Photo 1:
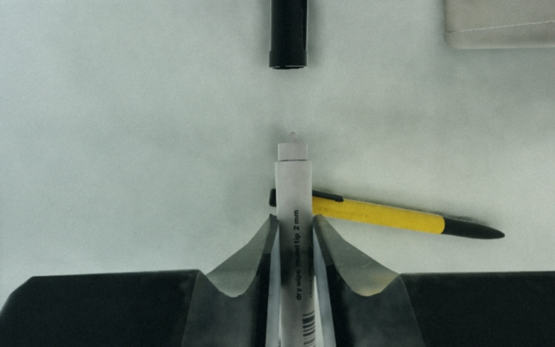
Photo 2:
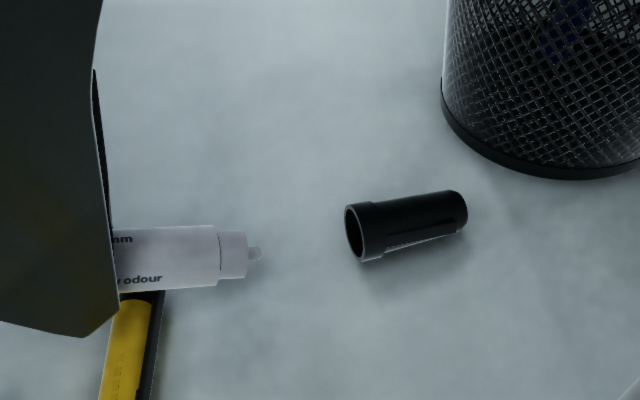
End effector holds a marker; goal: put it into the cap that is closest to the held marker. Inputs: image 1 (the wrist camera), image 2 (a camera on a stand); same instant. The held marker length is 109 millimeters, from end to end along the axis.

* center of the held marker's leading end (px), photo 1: (292, 131)
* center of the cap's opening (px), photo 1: (288, 67)
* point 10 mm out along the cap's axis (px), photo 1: (288, 92)
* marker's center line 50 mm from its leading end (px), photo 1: (296, 246)
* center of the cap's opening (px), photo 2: (353, 233)
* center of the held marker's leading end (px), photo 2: (261, 252)
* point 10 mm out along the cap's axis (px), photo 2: (320, 241)
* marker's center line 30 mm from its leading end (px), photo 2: (145, 260)
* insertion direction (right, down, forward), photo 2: [0.95, -0.20, 0.23]
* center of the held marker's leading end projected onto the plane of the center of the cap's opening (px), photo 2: (356, 231)
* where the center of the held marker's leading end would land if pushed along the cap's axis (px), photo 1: (291, 67)

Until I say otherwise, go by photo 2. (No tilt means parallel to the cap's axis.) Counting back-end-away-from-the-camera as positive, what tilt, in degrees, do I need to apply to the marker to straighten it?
11 degrees

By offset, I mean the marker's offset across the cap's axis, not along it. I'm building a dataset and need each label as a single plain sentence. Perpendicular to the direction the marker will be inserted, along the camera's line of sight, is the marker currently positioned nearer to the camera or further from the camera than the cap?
It is positioned nearer to the camera.

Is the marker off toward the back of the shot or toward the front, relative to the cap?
Toward the front

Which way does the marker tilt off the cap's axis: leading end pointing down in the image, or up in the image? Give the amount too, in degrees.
down, 9 deg

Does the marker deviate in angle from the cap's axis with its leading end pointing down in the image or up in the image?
down

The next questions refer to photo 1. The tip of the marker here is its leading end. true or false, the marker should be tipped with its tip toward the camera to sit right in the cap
true

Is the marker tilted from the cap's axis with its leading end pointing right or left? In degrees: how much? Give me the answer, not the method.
left, 1 deg
